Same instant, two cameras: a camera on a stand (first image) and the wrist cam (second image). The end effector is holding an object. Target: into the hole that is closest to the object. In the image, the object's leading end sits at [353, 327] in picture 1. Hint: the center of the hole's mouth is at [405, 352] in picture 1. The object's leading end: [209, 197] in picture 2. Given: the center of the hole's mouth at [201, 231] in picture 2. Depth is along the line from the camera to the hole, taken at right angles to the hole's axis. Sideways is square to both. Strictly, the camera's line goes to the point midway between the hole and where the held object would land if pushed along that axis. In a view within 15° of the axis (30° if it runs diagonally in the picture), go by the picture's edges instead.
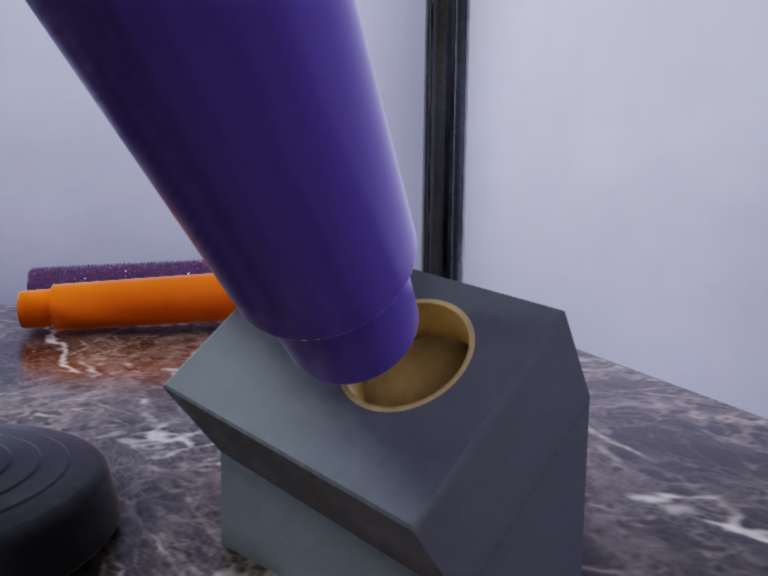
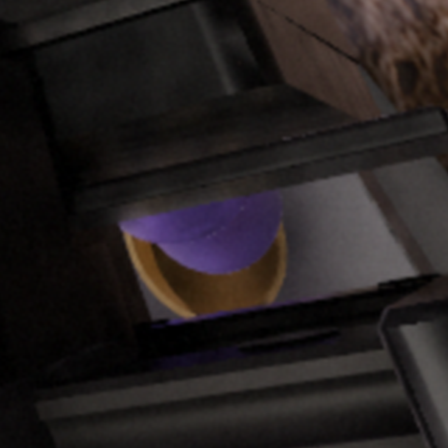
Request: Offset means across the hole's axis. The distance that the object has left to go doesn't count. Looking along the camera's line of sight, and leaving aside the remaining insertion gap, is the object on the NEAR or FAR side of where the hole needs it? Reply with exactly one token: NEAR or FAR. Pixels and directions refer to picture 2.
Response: NEAR

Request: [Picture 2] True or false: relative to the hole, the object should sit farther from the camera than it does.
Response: True

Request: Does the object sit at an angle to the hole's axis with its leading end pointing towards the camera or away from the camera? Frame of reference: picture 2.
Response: towards

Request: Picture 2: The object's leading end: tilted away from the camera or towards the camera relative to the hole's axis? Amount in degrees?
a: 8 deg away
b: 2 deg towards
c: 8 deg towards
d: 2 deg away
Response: c

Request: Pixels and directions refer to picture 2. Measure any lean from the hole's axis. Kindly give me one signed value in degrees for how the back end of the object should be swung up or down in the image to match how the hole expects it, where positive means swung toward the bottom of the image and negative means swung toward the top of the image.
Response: +11°

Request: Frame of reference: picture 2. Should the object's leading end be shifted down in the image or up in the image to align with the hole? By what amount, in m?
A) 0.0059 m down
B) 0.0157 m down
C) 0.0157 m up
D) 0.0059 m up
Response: A
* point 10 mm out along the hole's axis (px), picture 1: [387, 318]
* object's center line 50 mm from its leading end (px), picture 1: [259, 119]
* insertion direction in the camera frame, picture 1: [0.35, 0.68, 0.64]
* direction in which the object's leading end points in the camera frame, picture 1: [0.21, 0.57, 0.79]
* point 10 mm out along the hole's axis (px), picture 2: [183, 222]
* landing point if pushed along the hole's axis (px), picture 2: [236, 212]
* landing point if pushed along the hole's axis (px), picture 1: [384, 380]
